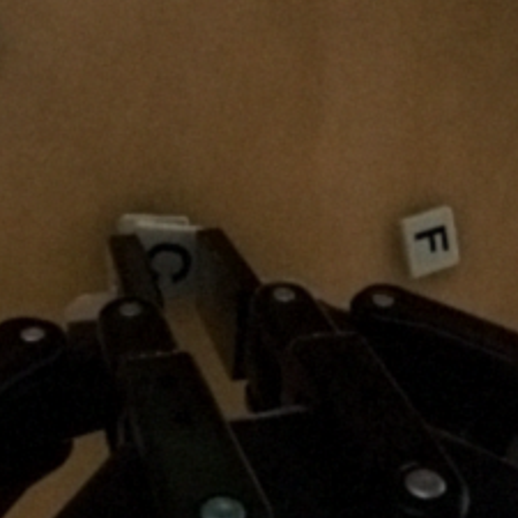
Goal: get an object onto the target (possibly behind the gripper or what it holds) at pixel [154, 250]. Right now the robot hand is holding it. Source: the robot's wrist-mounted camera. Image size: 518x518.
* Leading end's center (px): (164, 259)
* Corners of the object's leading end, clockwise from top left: (133, 218), (206, 226), (193, 297), (121, 290)
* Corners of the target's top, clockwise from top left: (121, 214), (190, 217), (186, 285), (118, 283)
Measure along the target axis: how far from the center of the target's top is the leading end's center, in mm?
Unclear from nearly end-on: roughly 1 to 22 mm. A look from the side would help.
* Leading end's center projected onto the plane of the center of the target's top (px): (155, 250)
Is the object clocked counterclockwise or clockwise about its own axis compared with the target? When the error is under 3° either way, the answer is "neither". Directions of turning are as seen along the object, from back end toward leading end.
Clockwise
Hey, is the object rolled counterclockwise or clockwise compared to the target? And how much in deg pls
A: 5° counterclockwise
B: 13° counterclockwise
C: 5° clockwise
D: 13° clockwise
C
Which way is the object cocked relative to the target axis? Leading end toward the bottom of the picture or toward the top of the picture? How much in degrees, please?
Unclear from this view: somewhere between 37° up and 1° up. I'd look again from closer, or from another side.
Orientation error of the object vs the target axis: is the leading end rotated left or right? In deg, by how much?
Unclear from this view: probably between 9° left and 27° right. A closer look or another angle would help.
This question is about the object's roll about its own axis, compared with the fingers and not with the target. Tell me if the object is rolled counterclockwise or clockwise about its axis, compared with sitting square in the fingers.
Clockwise
